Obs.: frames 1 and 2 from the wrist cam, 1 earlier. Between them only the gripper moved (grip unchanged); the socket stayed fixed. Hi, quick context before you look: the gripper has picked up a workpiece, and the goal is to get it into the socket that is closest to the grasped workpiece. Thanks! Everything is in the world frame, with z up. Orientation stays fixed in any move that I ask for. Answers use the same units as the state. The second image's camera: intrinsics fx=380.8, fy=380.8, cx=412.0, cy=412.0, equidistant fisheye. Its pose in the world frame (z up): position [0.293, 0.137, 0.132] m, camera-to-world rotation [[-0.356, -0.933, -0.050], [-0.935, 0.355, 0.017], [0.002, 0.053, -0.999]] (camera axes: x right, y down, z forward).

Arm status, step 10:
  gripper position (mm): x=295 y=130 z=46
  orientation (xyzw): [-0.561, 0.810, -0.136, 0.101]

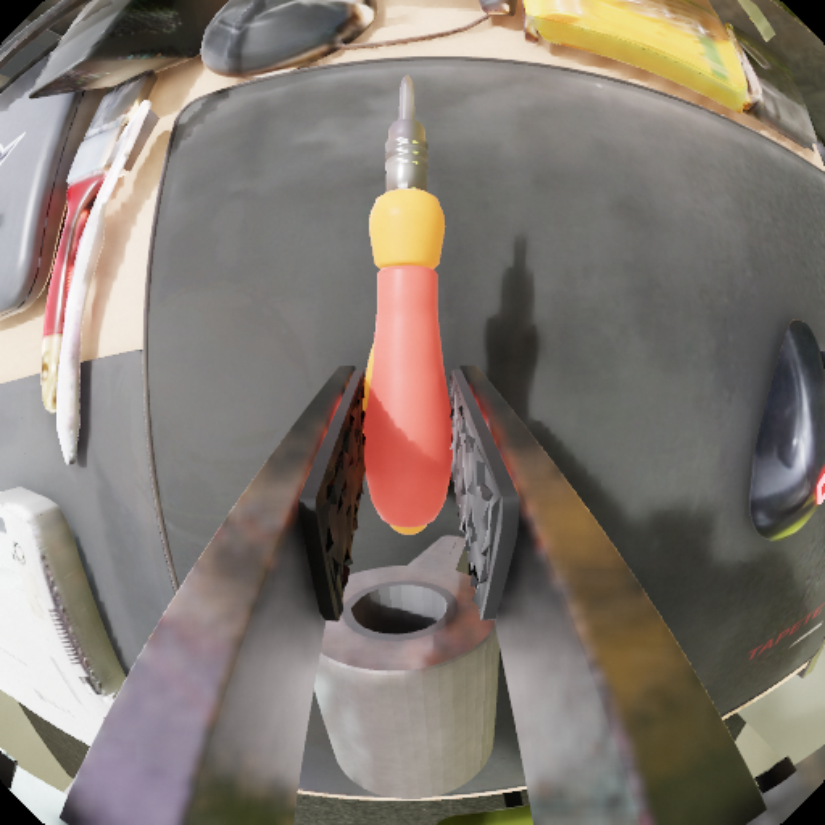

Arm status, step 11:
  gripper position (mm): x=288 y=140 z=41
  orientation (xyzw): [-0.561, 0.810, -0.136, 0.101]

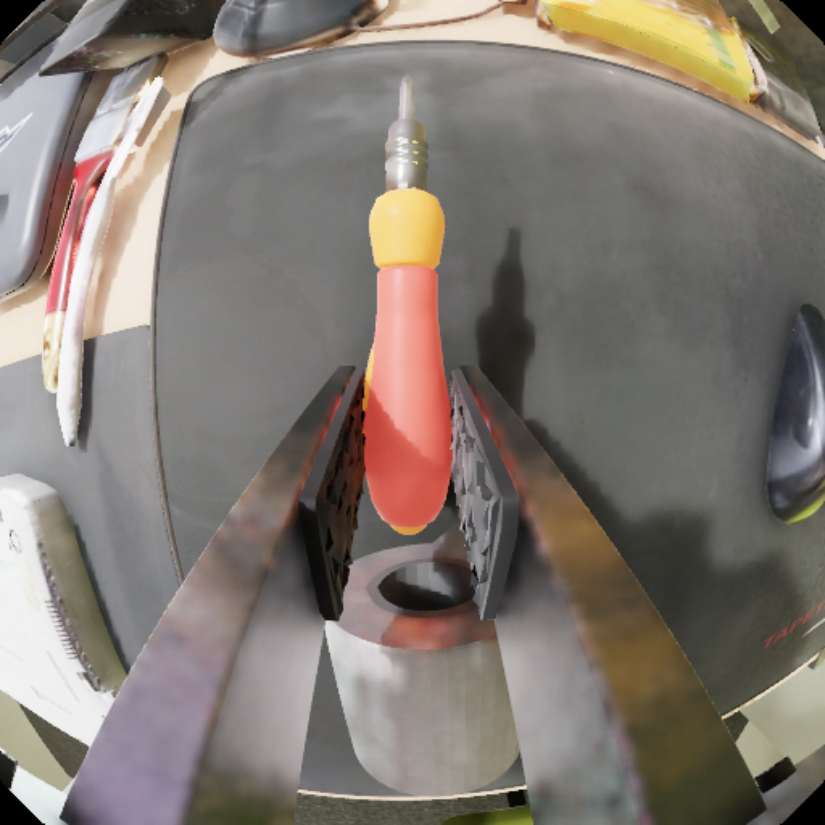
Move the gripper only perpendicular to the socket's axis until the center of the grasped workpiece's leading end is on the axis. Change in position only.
x=-1 y=-4 z=12

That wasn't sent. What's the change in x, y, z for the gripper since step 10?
x=-7 y=10 z=-5

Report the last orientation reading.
[-0.561, 0.810, -0.136, 0.101]
